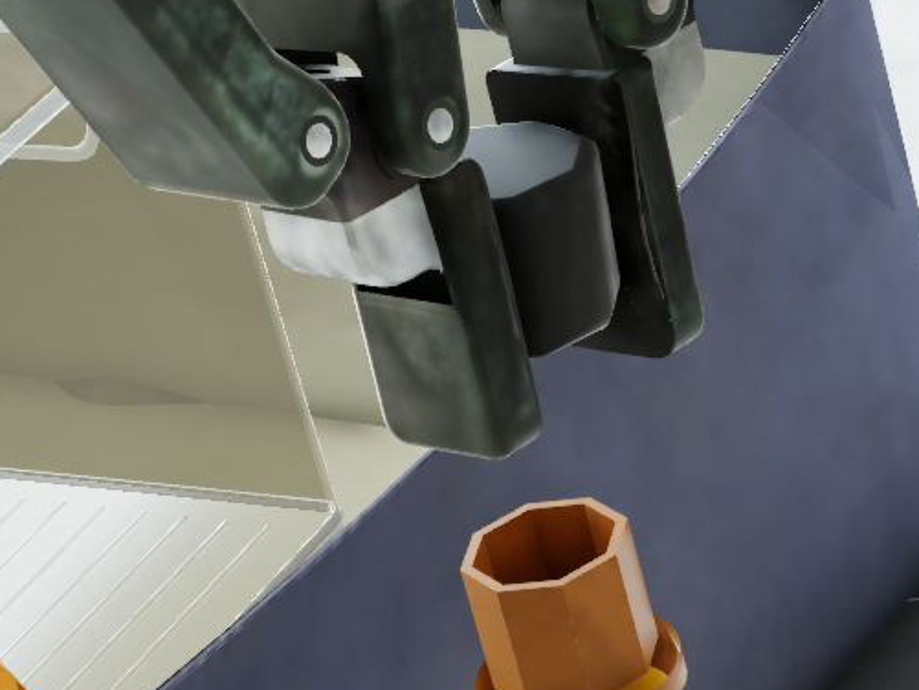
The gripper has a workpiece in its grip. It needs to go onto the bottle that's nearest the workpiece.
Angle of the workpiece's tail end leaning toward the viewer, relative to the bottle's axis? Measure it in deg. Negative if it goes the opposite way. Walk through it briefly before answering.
Leading end at (517,320)
20 mm back along its center line: (490,173)
If it were straight, that would be at (479,179)
The difference has a component of 3.2 px away from the viewer
At about 3.6 px/mm, that's 3.2 / 3.6 = 0.9 mm
Its tail end leans asin(0.9 / 20) = 3° that way, so its leading end points toward the viewer
So: -3
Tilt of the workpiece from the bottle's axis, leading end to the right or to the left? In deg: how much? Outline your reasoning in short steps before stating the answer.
Leading end at (517,320)
20 mm back along its center line: (490,173)
If it were straight, that would be at (479,179)
The difference has a component of 12.8 px to the right
At about 8.25 px/mm, that's 12.8 / 8.25 = 1.6 mm
Its tail end leans asin(1.6 / 20) = 5° that way, so its leading end points to the left
So: Left, 5°
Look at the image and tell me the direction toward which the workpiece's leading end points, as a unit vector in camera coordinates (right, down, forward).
[0.18, 0.88, 0.45]
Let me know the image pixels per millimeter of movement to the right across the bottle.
7.9
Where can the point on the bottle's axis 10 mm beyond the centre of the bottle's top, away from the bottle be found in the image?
(525,477)
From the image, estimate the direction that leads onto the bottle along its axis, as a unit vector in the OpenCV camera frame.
[0.25, 0.84, 0.49]
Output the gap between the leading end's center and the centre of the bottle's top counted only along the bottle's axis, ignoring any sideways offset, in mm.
31.4 mm
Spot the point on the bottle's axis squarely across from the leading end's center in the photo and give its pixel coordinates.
(485,331)
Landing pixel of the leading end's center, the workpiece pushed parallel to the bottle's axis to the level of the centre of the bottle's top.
(575,533)
